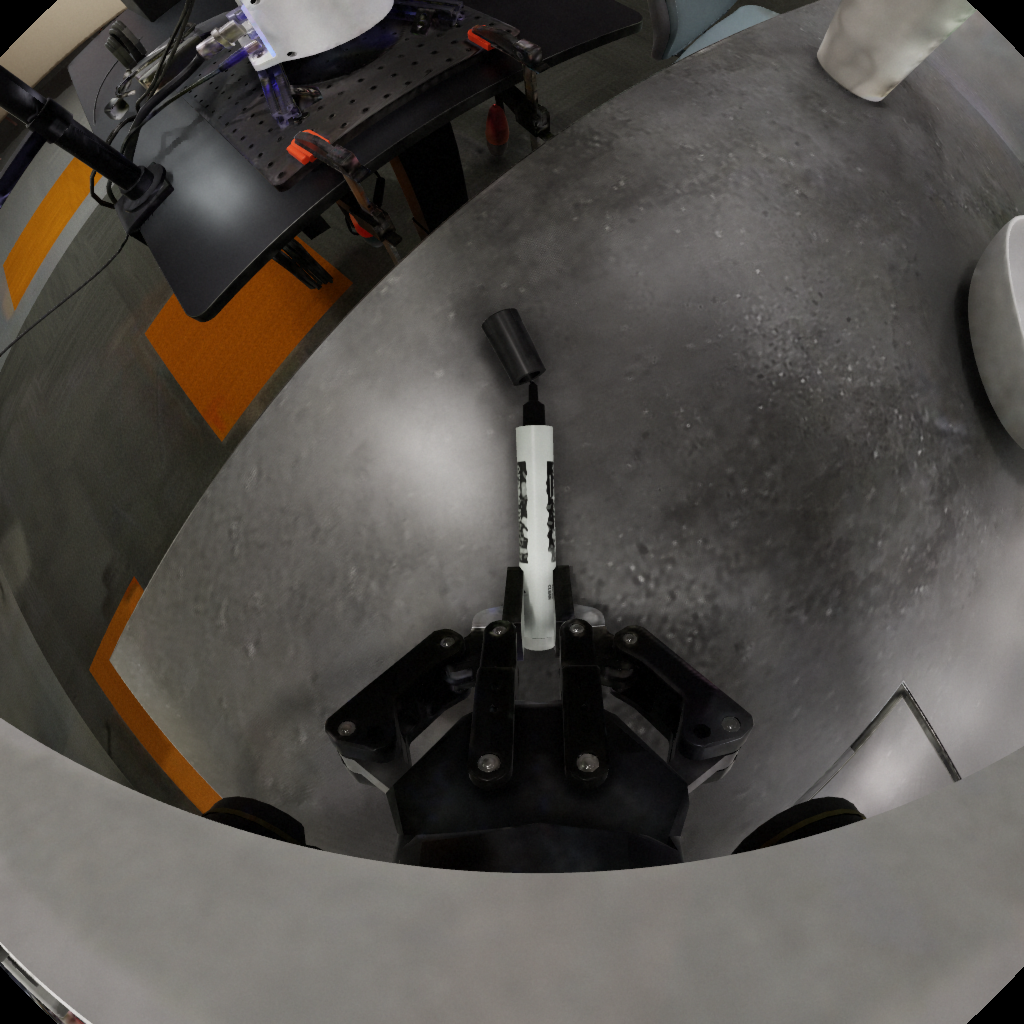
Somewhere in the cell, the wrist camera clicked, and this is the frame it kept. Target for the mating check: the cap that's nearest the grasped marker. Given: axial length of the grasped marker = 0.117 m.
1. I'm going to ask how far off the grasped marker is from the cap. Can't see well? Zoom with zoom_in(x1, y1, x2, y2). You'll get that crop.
zoom_in(460, 350, 580, 470)
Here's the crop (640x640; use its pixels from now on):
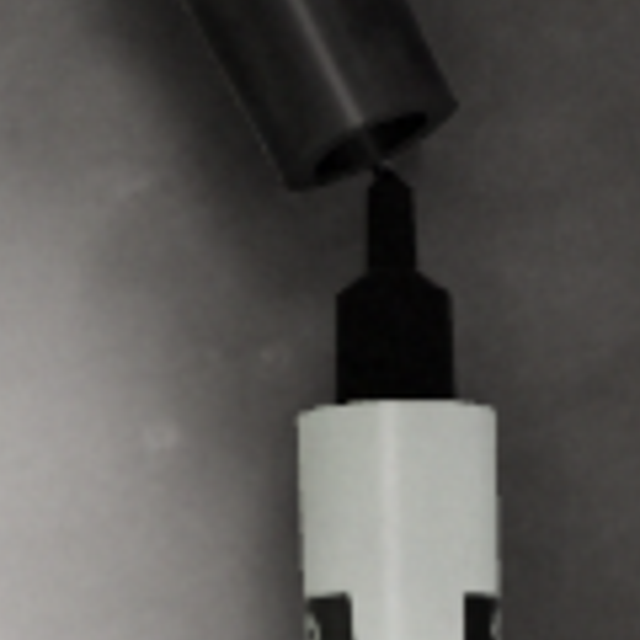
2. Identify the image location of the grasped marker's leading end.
(388, 166)
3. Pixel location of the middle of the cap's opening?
(371, 143)
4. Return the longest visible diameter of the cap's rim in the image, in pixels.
126
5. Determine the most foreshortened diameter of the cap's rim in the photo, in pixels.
29
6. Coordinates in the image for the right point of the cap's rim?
(428, 115)
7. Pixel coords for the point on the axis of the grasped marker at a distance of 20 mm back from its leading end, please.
(395, 404)
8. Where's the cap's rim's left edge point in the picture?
(314, 172)
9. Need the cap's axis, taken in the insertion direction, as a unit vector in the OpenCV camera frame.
[-0.43, -0.90, -0.01]
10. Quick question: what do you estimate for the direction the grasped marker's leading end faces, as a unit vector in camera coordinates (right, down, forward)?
[-0.02, -1.00, -0.03]
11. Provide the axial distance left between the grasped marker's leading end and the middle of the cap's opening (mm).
2.8
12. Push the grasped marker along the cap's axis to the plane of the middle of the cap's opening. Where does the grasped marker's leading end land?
(373, 136)
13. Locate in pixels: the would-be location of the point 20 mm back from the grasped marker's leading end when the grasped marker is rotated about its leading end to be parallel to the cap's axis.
(496, 380)
